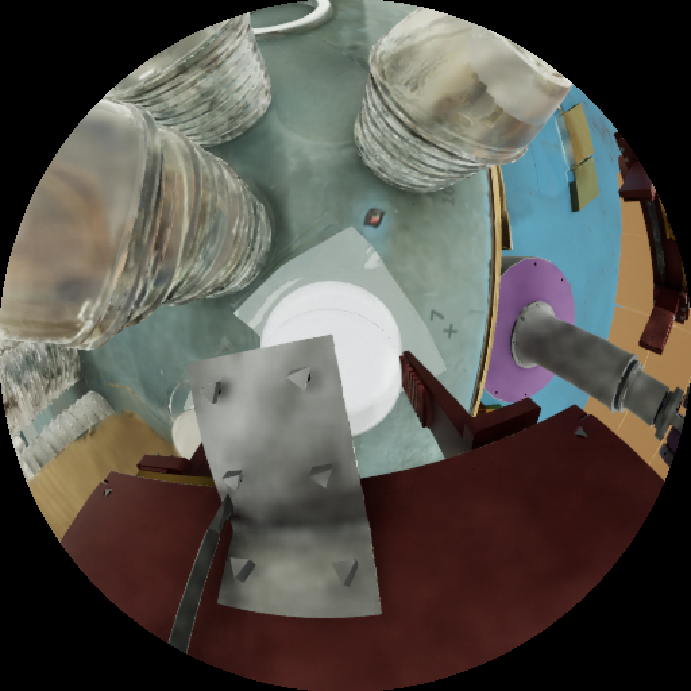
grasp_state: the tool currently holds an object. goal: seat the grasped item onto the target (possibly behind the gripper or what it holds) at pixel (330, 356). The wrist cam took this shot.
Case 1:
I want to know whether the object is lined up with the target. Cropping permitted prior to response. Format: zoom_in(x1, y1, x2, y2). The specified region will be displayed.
zoom_in(170, 190, 460, 480)
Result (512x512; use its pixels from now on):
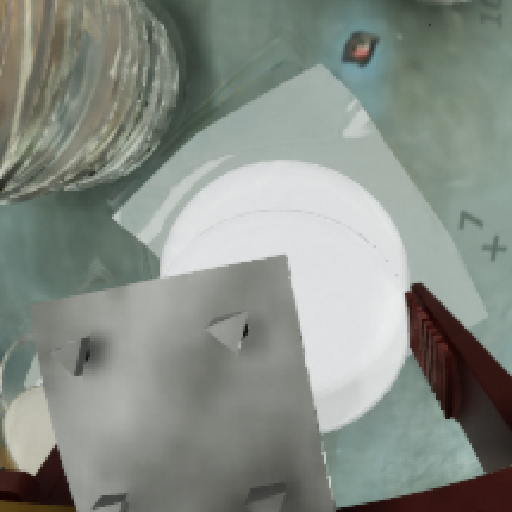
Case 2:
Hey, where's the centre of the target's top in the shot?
(283, 292)
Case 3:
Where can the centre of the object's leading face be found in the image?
(281, 338)
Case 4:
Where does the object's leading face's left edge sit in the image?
(154, 331)
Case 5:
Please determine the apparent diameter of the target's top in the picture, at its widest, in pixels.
253 px
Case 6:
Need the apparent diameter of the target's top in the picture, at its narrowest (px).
237 px
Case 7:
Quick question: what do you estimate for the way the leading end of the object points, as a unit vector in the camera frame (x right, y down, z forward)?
[-0.05, -0.35, 0.93]
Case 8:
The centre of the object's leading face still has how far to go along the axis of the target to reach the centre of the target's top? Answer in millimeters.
7 mm
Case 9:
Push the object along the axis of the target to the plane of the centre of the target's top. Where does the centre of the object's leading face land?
(282, 329)
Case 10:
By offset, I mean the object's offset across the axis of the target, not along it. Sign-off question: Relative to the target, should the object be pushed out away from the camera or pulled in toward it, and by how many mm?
In toward the camera, 13 mm
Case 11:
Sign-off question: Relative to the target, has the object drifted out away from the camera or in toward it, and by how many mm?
Out away from the camera, 13 mm
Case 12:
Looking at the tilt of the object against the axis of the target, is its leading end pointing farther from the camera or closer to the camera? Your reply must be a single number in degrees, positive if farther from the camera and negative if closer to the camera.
-2
